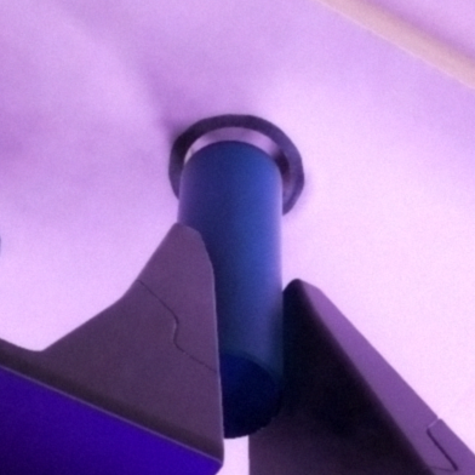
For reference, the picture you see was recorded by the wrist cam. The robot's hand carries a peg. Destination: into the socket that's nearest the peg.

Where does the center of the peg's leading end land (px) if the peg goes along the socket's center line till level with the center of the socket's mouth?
(233, 170)
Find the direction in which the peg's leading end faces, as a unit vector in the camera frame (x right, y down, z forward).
[0.06, -0.56, 0.83]
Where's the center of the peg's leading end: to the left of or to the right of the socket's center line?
Left
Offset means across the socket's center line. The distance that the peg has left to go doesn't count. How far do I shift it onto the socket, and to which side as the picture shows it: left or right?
0.6 mm to the right
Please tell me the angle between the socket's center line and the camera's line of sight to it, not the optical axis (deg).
33
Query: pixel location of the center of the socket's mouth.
(236, 173)
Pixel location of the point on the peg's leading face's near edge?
(239, 139)
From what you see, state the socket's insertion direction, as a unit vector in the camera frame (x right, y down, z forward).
[0.14, -0.54, 0.83]
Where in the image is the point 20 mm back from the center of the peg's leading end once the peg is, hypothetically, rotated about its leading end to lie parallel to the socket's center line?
(217, 256)
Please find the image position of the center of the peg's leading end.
(231, 181)
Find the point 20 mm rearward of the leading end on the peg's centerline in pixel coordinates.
(227, 258)
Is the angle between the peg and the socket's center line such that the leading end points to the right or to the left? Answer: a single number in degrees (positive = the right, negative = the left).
-5
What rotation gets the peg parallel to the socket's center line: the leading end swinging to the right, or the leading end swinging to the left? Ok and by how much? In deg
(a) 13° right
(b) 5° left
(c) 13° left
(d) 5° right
d
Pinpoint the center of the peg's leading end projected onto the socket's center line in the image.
(234, 183)
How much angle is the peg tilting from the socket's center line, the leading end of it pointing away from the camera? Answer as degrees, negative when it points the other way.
0
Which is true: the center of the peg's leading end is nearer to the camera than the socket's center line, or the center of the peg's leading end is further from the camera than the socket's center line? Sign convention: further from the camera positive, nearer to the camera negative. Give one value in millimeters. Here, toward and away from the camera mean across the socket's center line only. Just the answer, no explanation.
-0.4
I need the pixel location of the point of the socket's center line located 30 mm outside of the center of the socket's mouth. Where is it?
(215, 287)
